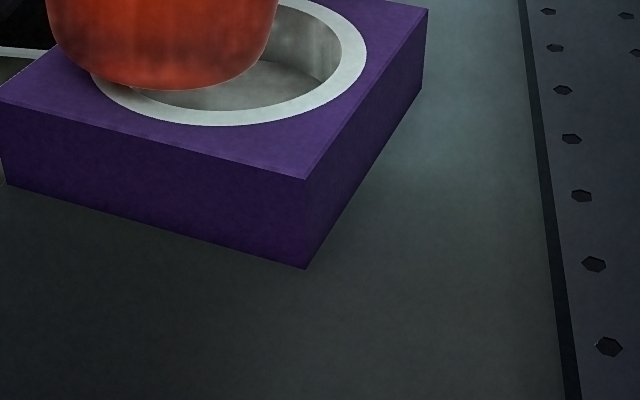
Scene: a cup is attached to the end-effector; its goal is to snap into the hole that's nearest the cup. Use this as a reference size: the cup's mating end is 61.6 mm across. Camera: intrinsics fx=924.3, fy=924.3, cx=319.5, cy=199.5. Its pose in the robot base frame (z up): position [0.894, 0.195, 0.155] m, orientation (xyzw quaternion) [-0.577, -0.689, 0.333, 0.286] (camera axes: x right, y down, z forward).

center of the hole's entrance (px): (228,50)
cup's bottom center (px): (160,35)
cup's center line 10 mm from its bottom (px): (162,2)
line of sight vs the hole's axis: 61 degrees
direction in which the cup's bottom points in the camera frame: [-0.15, 0.76, 0.63]
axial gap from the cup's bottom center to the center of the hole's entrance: 0.005 m
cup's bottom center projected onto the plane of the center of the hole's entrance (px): (162,50)
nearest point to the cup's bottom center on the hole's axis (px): (227,34)
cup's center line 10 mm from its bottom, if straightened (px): (157,1)

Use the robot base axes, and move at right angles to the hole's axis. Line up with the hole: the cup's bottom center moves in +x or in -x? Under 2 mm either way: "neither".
-x

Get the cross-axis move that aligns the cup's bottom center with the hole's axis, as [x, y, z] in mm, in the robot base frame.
[-3.7, 17.8, 0.0]

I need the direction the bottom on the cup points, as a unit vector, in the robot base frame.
[-0.01, -0.15, -0.99]

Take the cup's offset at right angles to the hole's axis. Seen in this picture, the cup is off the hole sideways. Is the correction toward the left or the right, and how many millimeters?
Toward the right, 18 mm

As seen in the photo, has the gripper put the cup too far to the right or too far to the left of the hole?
It has put it too far to the left.

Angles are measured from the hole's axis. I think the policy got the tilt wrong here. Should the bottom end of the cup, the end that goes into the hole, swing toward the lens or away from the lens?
toward

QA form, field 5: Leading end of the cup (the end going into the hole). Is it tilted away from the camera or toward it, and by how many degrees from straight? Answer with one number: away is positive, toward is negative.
3°
